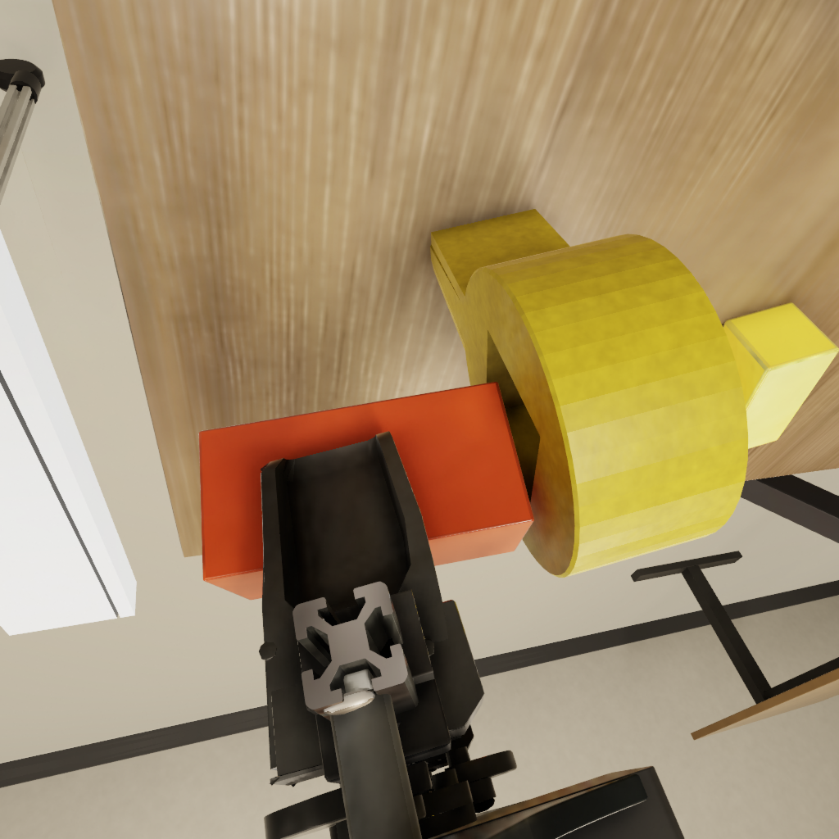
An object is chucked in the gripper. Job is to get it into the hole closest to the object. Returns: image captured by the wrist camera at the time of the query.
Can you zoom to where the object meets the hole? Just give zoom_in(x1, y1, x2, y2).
zoom_in(160, 170, 680, 690)
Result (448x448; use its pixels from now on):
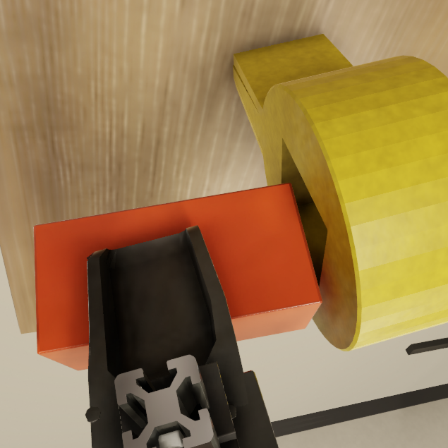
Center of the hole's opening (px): (300, 219)
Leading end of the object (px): (299, 259)
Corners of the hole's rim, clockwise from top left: (282, 137), (327, 230), (317, 297), (280, 210)
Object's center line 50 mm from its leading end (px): (99, 295)
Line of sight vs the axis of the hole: 76°
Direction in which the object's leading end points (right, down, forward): [0.98, -0.17, 0.05]
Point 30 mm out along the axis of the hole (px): (185, 248)
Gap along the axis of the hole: 3.5 mm
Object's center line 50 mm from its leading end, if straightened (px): (100, 312)
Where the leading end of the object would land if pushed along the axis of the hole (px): (312, 255)
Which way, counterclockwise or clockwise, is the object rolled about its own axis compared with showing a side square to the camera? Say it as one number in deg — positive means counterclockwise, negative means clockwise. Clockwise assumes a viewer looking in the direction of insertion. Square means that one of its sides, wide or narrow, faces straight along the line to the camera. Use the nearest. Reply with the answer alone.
18
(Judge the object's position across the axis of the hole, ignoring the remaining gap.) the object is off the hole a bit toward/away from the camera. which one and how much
toward, 1.9 mm
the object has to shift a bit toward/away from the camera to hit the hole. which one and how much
away, 1.9 mm
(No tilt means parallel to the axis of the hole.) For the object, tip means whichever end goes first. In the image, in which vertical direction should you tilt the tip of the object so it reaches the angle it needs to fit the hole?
Up
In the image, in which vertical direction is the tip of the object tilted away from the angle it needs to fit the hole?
Down
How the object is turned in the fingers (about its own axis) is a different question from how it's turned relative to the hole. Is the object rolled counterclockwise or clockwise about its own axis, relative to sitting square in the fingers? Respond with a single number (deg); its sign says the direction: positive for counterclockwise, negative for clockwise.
-9
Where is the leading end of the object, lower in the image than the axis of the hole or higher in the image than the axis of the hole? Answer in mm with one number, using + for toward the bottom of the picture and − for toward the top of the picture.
9.7
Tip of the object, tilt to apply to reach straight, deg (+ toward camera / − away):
-2°
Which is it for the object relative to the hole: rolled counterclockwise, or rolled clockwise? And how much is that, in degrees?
Clockwise, 14°
